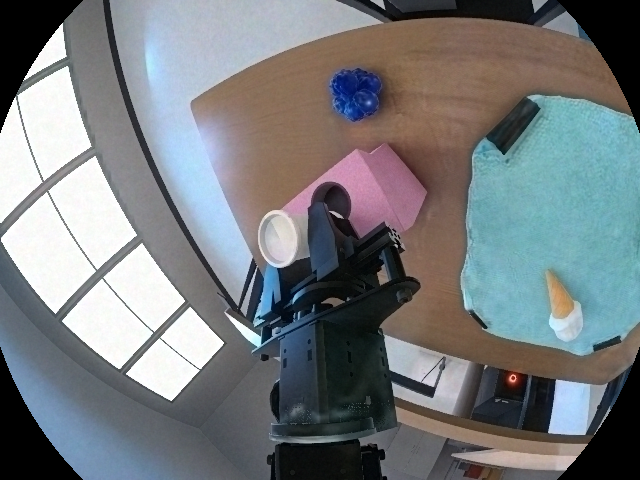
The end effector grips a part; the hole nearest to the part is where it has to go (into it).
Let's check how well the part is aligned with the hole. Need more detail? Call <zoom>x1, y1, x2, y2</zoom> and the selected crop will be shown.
<zoom>250, 160, 410, 320</zoom>
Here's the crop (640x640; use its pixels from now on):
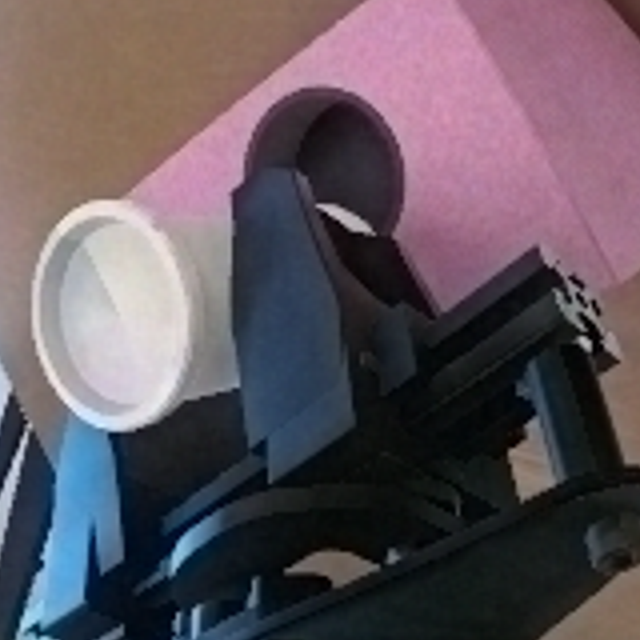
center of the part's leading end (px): [319, 292]
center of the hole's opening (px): [320, 179]
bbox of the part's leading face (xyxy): [248, 204, 397, 379]
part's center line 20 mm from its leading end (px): [246, 300]
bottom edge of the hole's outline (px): [338, 261]
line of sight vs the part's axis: 33°
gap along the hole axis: 1.29 cm
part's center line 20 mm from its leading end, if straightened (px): [250, 314]
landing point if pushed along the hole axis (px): [355, 280]
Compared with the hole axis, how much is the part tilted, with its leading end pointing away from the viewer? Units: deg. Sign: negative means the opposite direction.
-1
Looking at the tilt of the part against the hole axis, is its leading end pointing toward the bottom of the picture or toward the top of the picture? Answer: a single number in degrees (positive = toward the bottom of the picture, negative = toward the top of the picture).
6
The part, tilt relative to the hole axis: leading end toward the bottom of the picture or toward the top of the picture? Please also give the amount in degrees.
6° down
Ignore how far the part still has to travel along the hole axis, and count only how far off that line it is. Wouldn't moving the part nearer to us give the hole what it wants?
No
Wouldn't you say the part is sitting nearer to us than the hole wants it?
Yes
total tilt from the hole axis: 6°
